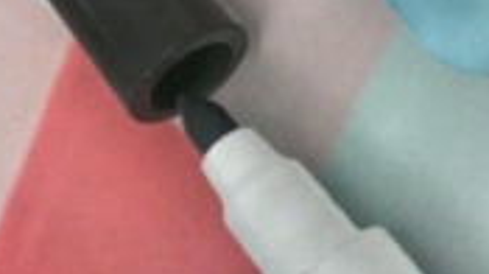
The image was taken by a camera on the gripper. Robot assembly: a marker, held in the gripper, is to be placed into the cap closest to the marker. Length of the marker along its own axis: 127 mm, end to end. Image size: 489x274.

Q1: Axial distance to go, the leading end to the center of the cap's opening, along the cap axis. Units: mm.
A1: 1.3 mm
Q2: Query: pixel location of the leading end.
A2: [182, 93]
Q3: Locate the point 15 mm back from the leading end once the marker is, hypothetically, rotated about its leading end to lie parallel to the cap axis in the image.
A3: [262, 194]
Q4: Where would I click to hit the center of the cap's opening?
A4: [192, 76]
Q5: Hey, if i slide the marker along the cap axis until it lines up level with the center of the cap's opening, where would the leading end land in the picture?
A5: [176, 85]
